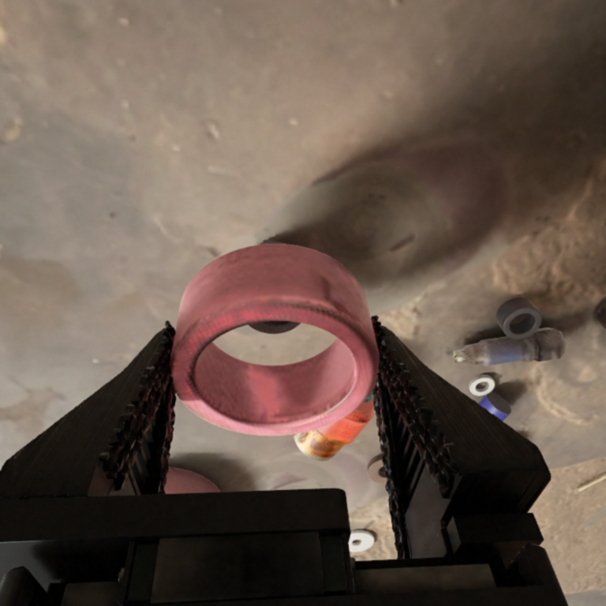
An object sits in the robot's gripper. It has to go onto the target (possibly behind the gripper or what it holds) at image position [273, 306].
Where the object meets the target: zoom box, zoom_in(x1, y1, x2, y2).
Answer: zoom_in(130, 150, 450, 470)
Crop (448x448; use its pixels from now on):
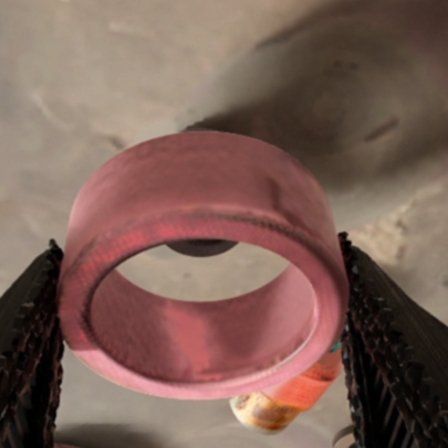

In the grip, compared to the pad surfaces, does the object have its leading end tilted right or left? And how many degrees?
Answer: 0 degrees

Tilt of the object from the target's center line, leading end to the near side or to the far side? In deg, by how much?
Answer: Near side, 9 degrees

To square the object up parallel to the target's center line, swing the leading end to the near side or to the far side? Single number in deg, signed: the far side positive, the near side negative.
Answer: 9

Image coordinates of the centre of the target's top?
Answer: x=201, y=219

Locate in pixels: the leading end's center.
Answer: x=202, y=235

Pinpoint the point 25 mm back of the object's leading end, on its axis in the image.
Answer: x=204, y=307

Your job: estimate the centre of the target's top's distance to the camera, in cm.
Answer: 19.3 cm

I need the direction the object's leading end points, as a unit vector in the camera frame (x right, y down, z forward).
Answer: [-0.06, -0.68, 0.73]

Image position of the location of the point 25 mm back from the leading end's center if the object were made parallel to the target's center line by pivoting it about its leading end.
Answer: x=204, y=296

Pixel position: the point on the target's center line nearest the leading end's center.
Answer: x=201, y=235

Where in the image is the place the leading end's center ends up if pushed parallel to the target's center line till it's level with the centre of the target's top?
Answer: x=202, y=219
